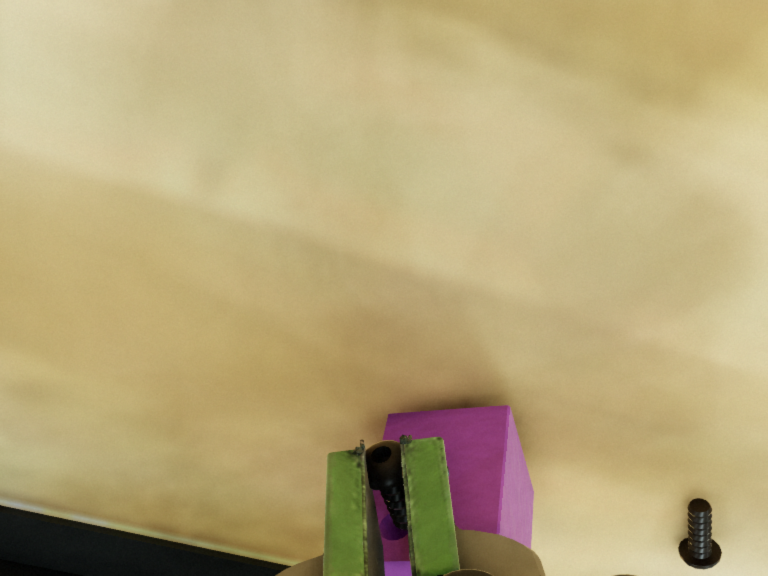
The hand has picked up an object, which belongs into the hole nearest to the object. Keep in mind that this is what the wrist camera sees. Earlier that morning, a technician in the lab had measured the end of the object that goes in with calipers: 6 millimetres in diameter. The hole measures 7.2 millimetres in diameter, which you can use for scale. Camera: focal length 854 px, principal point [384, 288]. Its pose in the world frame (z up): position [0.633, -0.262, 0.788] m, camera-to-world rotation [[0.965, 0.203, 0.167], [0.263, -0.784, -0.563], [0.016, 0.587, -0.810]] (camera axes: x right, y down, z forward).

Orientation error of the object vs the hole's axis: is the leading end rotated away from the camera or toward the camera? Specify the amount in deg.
1° away
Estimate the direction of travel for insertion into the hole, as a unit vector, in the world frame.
[0.52, -0.85, 0.00]
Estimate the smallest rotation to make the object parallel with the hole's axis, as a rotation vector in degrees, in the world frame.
[-1, 0, 0]
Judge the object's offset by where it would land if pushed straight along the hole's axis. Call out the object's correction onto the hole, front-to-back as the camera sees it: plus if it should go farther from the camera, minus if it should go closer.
+5.2 mm
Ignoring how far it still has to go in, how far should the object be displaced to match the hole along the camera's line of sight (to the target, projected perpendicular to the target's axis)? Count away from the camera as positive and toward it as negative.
+5.2 mm
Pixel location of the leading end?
[408, 519]
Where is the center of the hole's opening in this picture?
[395, 525]
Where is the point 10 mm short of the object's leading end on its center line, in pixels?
[395, 487]
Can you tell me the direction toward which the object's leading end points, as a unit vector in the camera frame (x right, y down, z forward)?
[0.27, 0.77, 0.58]
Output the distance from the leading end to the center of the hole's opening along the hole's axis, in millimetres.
6.0
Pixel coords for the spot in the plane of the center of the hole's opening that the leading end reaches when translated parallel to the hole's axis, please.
[416, 538]
